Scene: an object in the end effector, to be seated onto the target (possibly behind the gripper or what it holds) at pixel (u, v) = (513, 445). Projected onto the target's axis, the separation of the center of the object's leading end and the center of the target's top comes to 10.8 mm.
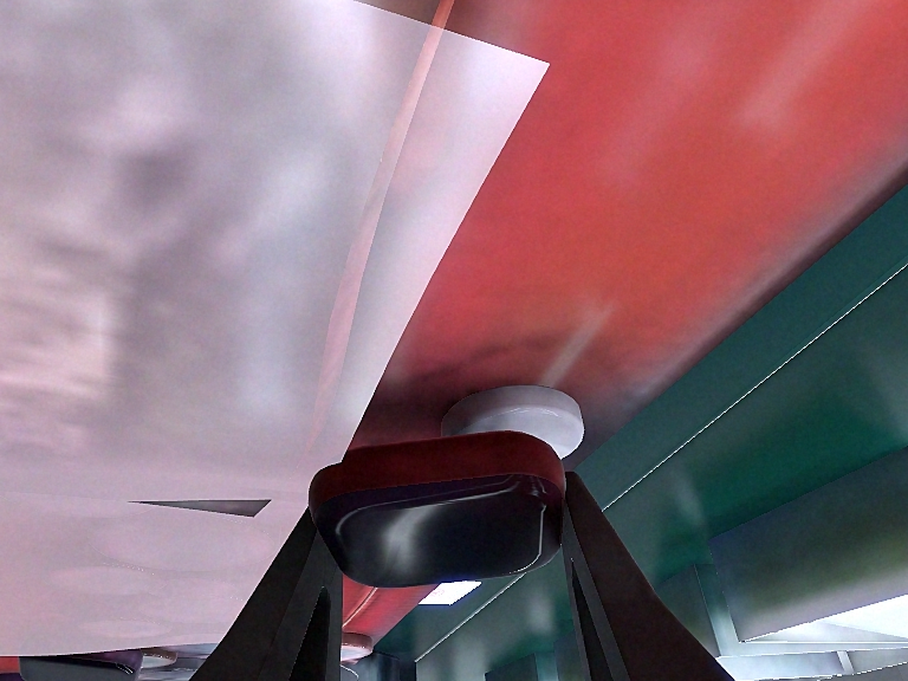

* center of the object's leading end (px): [441, 485]
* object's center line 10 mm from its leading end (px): [444, 535]
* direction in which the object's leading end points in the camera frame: [-0.07, -0.73, 0.69]
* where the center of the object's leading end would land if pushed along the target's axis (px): [438, 434]
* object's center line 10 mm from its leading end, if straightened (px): [444, 538]
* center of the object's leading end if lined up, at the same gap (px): [520, 494]
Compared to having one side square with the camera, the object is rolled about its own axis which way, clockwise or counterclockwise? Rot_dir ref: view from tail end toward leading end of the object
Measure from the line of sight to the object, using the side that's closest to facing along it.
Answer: counterclockwise
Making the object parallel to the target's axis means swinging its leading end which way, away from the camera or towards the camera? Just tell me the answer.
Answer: towards
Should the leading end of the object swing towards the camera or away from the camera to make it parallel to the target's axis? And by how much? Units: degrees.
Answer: towards, 7°
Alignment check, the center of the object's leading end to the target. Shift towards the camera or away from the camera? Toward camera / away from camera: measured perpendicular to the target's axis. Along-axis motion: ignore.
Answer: away
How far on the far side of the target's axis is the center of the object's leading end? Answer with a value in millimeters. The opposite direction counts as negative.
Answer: -8.1
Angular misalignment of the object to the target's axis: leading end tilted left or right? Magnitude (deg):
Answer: 0°
